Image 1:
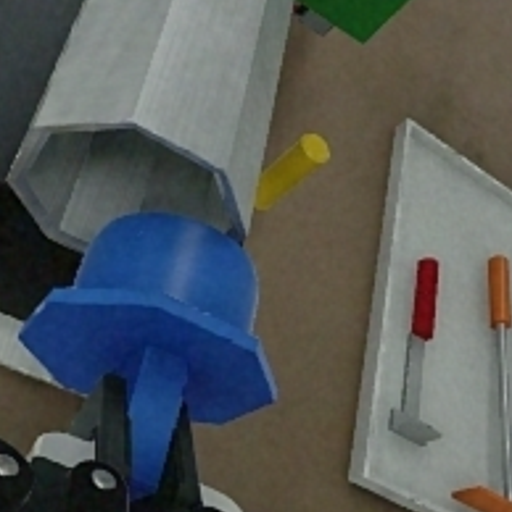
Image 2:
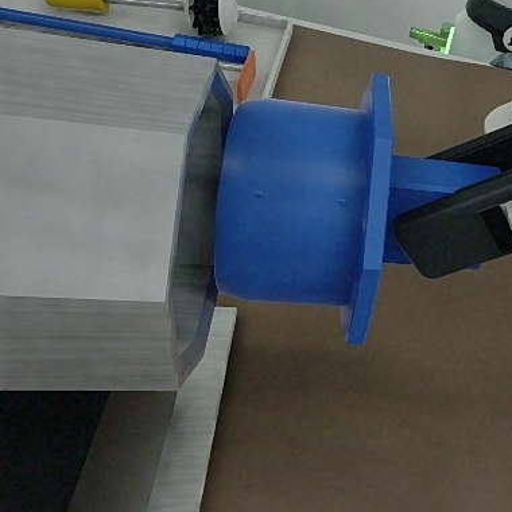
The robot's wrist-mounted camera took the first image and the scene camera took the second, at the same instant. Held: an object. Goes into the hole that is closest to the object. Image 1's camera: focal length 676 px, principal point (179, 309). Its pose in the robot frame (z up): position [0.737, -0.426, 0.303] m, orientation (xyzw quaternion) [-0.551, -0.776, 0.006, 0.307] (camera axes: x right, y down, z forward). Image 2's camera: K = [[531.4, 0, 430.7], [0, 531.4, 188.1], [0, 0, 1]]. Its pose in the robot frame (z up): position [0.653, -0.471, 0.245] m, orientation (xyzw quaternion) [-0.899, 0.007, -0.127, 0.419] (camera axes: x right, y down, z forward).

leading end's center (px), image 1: (174, 265)
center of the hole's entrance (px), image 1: (126, 208)
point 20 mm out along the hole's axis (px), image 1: (106, 273)
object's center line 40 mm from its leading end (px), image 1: (138, 395)
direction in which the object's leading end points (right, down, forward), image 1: [0.22, -0.84, 0.50]
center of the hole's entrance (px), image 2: (209, 220)
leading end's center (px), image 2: (233, 196)
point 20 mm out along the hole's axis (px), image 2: (313, 228)
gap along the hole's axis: 0.0012 m
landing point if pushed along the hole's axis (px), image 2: (228, 196)
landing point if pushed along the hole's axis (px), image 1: (175, 262)

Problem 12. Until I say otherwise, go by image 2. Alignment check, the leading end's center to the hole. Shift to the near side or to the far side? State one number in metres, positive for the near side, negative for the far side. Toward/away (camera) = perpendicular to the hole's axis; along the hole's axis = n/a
0.0233

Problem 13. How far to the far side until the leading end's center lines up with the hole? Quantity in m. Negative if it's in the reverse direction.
-0.0233

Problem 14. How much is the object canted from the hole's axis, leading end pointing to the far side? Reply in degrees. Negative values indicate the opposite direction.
1.2

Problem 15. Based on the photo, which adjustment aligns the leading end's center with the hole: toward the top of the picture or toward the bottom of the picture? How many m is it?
down, 0.0056 m

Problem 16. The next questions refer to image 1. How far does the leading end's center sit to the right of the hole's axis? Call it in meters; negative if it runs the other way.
0.0163
